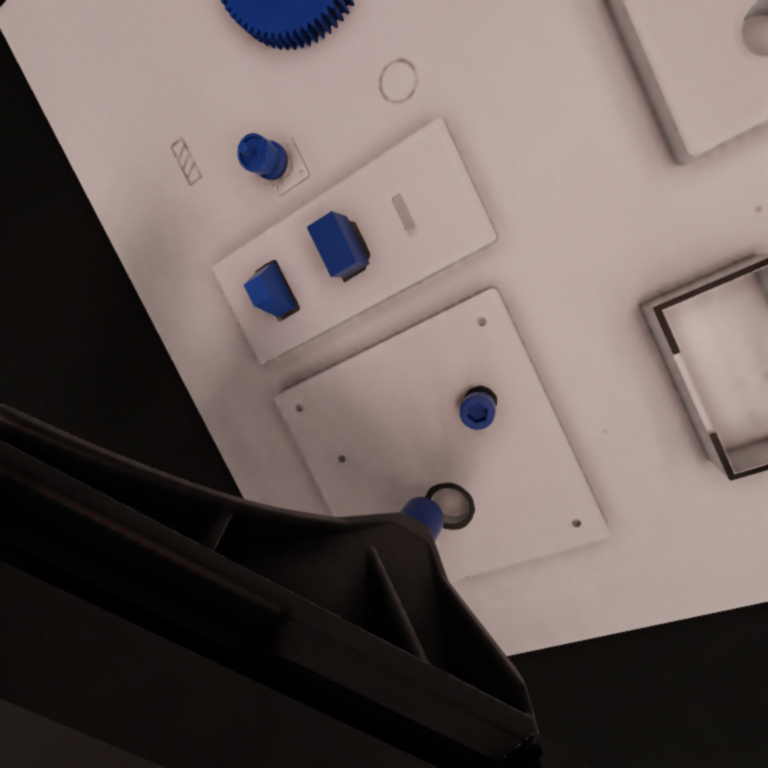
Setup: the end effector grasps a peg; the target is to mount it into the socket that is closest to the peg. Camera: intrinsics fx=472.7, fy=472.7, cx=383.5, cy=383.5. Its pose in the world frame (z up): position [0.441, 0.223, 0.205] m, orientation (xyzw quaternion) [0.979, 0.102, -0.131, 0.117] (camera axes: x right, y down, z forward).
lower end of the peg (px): (423, 517)
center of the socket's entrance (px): (449, 506)
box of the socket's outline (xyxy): [430, 488, 469, 524]
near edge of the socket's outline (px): (456, 489)
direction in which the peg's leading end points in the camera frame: [0.33, -0.12, 0.94]
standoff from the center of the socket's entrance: 27.6 mm
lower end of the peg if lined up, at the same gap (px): (438, 539)
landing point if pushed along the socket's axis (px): (436, 487)
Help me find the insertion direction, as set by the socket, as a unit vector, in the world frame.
[0.00, 0.00, -1.00]
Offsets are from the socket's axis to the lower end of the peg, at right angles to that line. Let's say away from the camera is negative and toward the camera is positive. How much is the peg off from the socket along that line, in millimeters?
+6.0 mm
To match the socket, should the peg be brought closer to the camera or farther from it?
Farther
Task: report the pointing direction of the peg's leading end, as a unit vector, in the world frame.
[0.06, -0.07, -1.00]
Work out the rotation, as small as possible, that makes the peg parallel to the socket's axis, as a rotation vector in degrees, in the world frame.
[4, 4, 0]
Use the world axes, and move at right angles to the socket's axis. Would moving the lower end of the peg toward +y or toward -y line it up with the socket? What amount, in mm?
-y, 7.0 mm
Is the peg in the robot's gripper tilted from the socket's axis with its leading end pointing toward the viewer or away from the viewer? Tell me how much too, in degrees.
away, 3 degrees
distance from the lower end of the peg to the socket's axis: 10.2 mm
